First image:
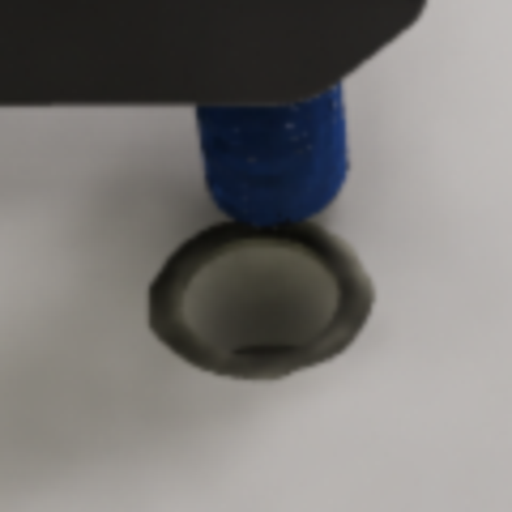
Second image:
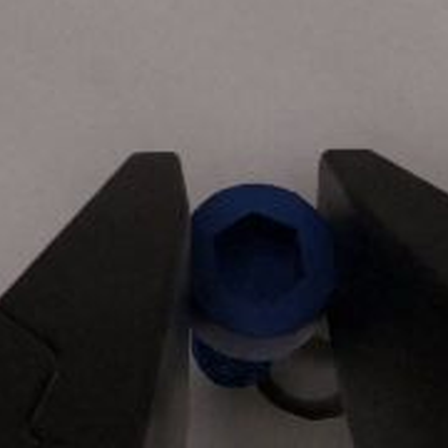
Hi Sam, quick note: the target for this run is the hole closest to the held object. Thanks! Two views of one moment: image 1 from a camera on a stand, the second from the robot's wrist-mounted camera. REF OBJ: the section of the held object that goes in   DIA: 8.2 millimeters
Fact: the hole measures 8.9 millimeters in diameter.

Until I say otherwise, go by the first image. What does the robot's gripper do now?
Tilt the held object's upper end 6 degrees away from the camera, pivoting on its lower end. Shift the held object 0.0015 m left and 0.0073 m towards the camera. Then slide it straight in.
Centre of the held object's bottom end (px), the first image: (276, 173)
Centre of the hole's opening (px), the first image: (259, 295)
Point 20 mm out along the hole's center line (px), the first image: (239, 42)
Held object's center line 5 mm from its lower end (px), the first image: (270, 120)
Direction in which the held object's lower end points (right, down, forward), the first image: [0.22, 0.54, 0.81]
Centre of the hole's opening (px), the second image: (309, 353)
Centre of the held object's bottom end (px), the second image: (232, 346)
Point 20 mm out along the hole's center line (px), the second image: (312, 292)
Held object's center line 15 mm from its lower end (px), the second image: (245, 302)
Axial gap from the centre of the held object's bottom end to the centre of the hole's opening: 0.0023 m
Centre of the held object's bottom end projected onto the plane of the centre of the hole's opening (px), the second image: (233, 352)
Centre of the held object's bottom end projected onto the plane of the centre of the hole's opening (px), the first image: (278, 200)
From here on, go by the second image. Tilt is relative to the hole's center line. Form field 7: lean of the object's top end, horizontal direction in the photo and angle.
Right, 6°
